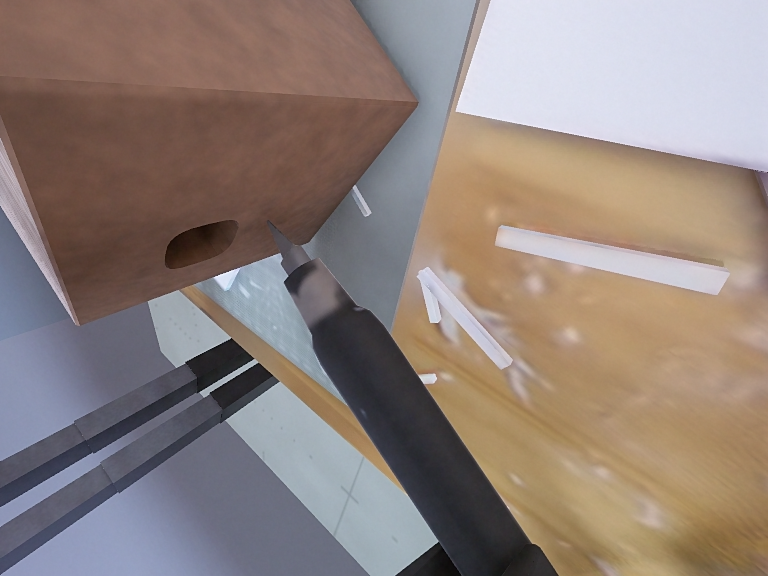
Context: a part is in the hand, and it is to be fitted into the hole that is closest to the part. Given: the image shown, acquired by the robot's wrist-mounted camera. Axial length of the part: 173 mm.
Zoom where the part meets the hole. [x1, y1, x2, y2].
[120, 140, 410, 430]
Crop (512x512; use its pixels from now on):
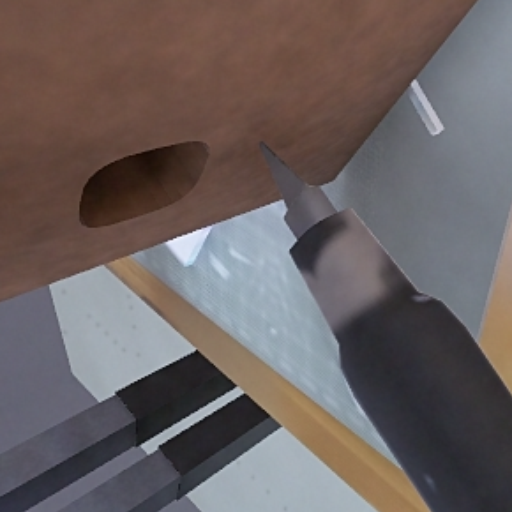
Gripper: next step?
Move the part 16.6 mm left and 2.1 mm towards the camera. Then push it straight in.
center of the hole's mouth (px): (146, 185)
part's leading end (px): (260, 142)
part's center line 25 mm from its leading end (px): (352, 280)
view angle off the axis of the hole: 67 degrees
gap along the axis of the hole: 1.1 mm
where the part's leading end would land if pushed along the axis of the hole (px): (256, 136)
